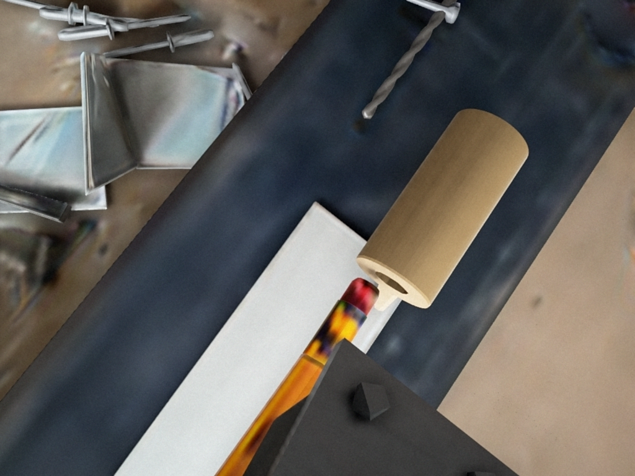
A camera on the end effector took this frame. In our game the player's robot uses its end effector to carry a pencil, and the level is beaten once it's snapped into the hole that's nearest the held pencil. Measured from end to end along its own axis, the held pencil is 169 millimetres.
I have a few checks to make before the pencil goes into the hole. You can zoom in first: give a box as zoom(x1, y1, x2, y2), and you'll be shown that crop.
zoom(280, 210, 470, 400)
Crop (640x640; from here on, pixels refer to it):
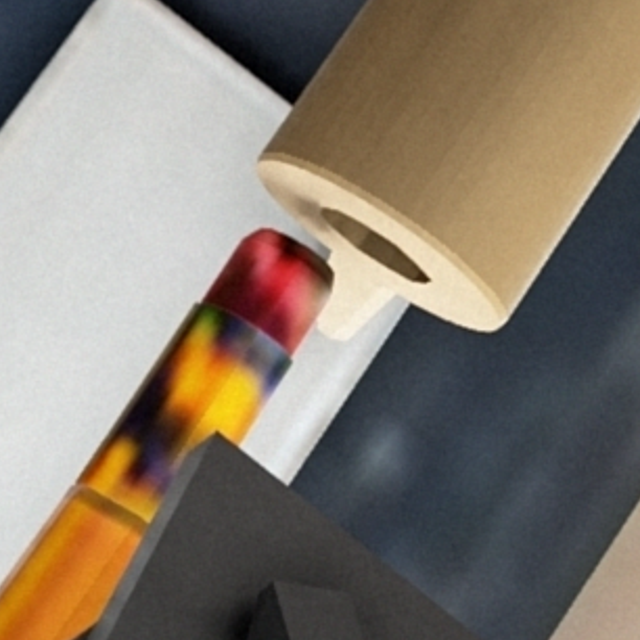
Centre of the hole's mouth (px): (375, 246)
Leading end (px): (299, 251)
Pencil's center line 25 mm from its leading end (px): (100, 540)
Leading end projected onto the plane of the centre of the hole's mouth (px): (323, 216)
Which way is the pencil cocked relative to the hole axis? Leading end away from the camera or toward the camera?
Away
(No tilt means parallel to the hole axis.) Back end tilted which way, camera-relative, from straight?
Toward the camera.
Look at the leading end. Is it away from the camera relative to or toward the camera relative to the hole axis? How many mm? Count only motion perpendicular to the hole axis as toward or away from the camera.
Away, 1.5 mm
